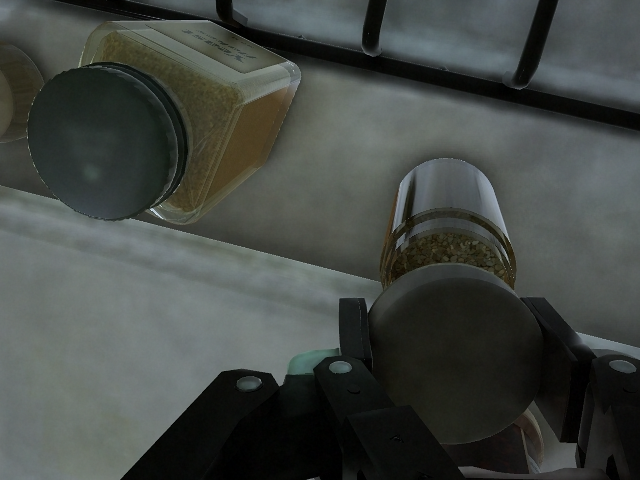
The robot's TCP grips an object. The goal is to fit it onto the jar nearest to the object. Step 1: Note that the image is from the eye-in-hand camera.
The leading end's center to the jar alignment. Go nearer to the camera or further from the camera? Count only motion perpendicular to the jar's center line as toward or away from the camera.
nearer

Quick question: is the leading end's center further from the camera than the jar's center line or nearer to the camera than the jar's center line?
further

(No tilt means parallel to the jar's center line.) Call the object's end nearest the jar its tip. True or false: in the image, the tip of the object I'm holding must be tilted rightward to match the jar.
True

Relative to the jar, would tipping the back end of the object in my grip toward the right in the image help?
No

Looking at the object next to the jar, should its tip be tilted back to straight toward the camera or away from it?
Its tip should be tilted back toward the camera.

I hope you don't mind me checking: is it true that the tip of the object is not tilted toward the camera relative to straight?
Yes
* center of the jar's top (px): (447, 288)
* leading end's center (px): (445, 343)
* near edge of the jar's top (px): (445, 227)
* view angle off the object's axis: 26°
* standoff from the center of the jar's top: 24.4 mm
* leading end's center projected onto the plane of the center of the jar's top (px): (444, 302)
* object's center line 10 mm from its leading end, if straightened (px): (445, 363)
